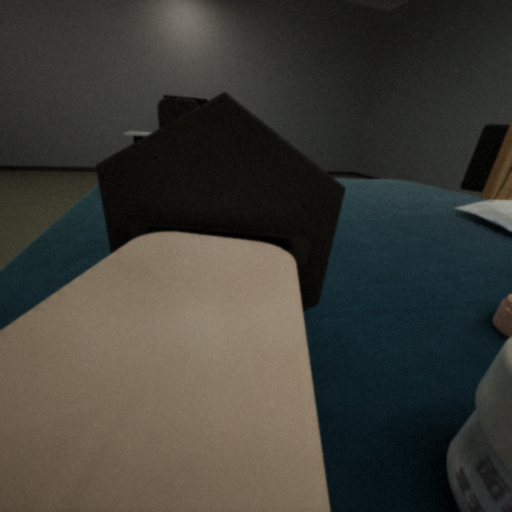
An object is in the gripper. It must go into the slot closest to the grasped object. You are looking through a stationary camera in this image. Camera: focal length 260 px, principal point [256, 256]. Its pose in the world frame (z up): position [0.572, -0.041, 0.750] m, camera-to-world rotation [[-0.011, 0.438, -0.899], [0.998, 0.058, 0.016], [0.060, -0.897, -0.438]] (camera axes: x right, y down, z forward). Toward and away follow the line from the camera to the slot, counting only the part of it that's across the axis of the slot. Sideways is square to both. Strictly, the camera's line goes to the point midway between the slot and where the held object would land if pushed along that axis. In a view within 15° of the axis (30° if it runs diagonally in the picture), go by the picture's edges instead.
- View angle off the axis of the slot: 25°
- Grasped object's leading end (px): [219, 244]

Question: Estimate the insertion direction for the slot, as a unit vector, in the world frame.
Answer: [-1.00, 0.00, 0.00]
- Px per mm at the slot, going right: 2.8

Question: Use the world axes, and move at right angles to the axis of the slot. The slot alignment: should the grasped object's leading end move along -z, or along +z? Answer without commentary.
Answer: -z

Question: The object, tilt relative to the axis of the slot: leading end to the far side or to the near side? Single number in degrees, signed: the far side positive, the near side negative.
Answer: 0
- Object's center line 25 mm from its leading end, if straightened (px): [206, 282]

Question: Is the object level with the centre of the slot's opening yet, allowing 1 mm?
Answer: No

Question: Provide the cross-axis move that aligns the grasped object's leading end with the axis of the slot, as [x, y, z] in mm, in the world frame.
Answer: [0.0, -0.7, -2.3]
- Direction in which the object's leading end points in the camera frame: [0.08, -0.41, 0.91]

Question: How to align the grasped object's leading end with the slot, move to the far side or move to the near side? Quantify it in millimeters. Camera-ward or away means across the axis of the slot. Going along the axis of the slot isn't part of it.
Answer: 2.4 mm to the far side

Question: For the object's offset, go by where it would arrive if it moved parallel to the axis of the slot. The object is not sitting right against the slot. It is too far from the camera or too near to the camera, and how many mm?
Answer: Too near to the camera, by 2.4 mm.
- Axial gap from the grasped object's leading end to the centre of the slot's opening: 5.9 mm

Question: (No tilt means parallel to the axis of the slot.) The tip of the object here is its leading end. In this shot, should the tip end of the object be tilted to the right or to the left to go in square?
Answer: It should be tilted to the left.

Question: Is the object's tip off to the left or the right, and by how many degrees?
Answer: The right, 4°
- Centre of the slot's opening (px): [220, 243]
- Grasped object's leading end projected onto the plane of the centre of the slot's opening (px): [222, 237]
